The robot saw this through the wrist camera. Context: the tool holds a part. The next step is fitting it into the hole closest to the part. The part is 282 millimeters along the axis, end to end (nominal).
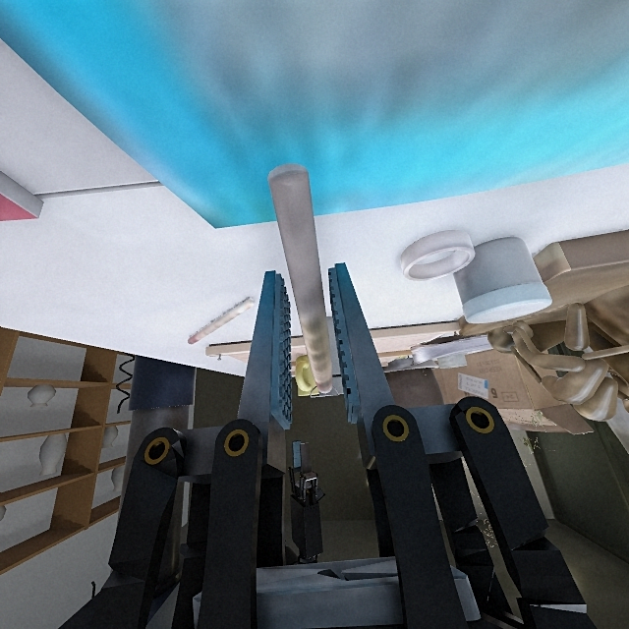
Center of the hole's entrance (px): (339, 375)
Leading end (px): (324, 395)
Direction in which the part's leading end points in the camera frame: [0.08, 0.50, 0.86]
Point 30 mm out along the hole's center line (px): (340, 373)
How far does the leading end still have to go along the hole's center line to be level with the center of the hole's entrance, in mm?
Unclear from nearly end-on: roughly 0 to 17 mm. A side view would help.
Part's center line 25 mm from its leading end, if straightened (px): (325, 395)
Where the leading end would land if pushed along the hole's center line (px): (324, 395)
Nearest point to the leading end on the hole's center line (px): (339, 375)
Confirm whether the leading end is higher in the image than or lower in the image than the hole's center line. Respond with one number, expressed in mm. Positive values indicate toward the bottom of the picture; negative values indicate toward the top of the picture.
25.2
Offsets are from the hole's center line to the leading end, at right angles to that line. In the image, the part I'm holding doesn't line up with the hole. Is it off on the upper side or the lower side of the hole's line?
lower
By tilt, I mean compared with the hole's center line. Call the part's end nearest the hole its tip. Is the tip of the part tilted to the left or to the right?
The tip is tilted to the right.
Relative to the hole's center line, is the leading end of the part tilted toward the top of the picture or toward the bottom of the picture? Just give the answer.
Down
